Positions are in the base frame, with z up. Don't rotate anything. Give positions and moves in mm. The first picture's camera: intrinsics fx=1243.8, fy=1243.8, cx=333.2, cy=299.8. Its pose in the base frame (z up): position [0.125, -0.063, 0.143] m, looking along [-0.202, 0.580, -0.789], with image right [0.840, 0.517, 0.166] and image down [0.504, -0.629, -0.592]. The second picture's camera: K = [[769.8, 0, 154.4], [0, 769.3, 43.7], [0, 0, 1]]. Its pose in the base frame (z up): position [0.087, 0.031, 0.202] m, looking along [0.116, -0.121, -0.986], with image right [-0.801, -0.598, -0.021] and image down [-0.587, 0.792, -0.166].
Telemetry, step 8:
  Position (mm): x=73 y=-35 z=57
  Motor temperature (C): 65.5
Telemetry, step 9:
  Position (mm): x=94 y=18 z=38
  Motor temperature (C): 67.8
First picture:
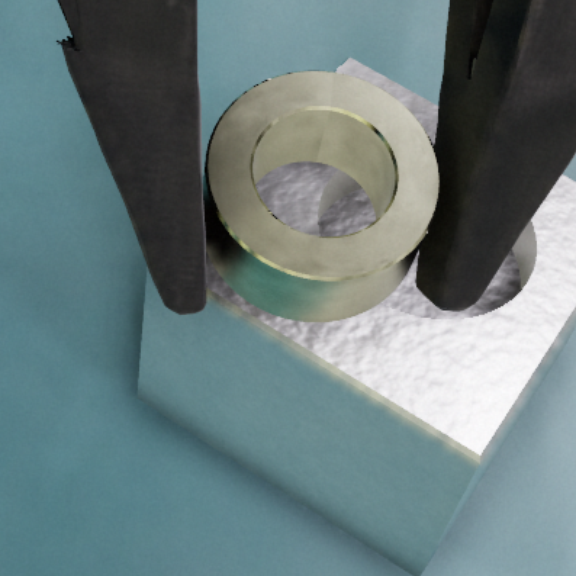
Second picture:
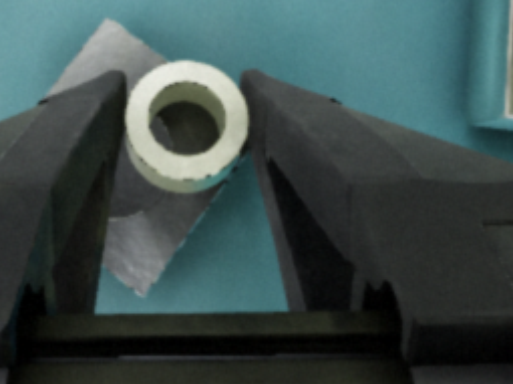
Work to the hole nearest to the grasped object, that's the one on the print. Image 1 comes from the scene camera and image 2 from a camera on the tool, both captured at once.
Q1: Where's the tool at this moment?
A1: x=94 y=18 z=38
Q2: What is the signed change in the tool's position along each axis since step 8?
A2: x=21 y=53 z=-19
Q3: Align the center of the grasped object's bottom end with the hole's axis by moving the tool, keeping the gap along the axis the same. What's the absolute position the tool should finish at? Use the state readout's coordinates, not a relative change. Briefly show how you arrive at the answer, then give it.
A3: Now at x=94 y=18 z=38
Move by x=10 y=13 z=0
x: 94 + 10 = 104
y: 18 + 13 = 31
z: 38 + 0 = 38
Final answer: x=104 y=31 z=38
